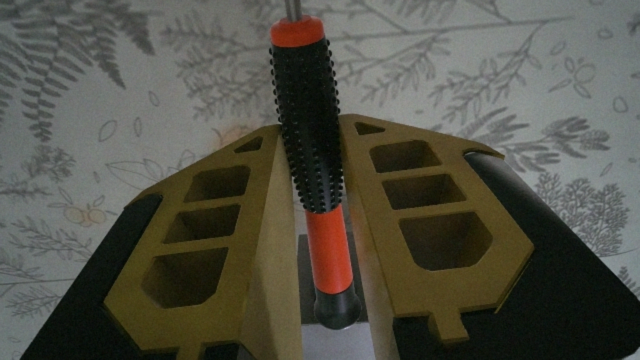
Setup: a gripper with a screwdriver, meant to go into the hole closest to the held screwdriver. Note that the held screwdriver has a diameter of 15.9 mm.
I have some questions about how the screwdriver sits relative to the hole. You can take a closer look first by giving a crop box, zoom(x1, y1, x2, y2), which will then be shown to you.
zoom(250, 140, 470, 360)
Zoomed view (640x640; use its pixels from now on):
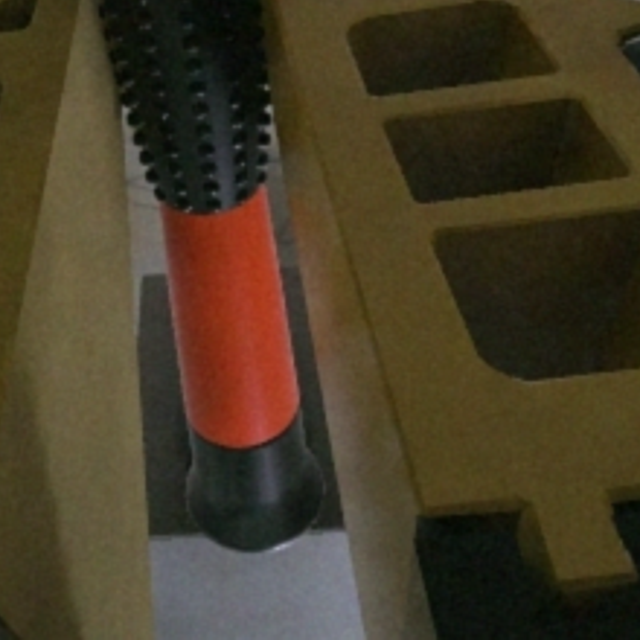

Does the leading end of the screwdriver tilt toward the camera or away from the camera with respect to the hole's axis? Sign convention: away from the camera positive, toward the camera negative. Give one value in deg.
-5.8

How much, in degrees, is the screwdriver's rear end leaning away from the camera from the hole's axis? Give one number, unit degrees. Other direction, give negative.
5.8

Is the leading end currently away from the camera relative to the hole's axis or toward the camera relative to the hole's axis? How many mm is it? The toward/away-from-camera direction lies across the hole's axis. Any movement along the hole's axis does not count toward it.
toward, 9.6 mm
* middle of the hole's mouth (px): [243, 429]
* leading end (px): [255, 497]
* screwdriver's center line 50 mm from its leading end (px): [206, 162]
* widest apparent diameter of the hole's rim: 142 px
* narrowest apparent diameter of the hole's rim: 123 px
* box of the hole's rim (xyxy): [172, 369, 314, 494]
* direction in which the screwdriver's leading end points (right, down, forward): [0.11, 0.79, 0.60]
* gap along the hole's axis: 0.5 mm
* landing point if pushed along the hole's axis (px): [256, 500]
